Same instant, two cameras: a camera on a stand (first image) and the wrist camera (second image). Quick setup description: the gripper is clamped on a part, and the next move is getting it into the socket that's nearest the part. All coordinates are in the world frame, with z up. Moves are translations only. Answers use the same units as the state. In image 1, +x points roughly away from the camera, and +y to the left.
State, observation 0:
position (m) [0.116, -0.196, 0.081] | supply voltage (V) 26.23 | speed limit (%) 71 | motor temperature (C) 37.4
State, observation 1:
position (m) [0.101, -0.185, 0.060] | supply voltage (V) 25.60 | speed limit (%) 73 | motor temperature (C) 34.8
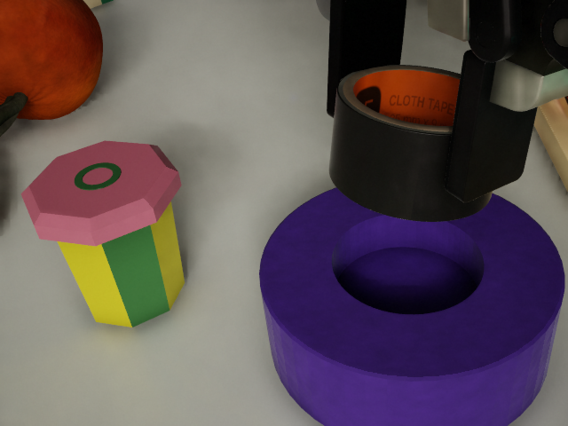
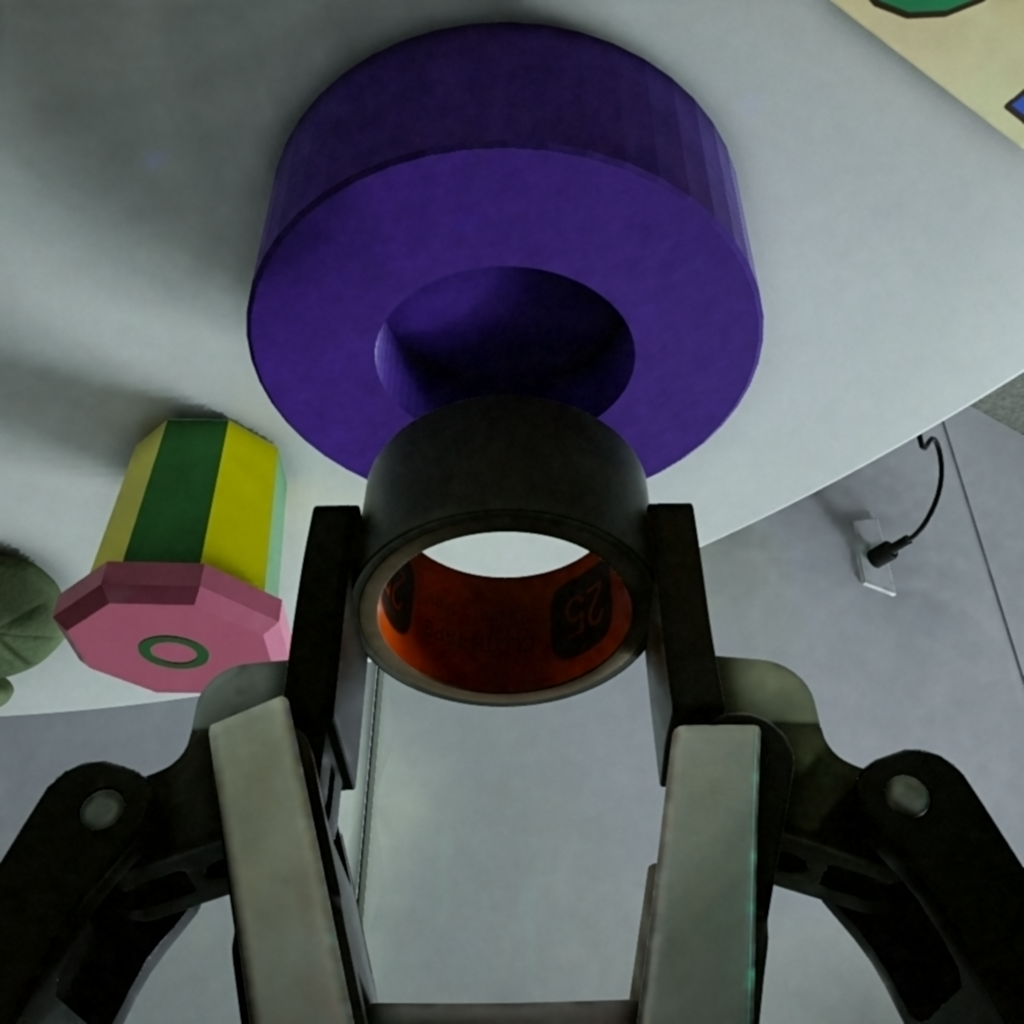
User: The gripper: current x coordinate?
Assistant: 0.101 m
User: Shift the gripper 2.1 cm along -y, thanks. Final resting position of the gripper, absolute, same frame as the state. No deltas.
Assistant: [0.101, -0.206, 0.060]
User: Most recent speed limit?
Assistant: 73%
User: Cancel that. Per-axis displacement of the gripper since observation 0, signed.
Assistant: [-0.015, 0.011, -0.021]
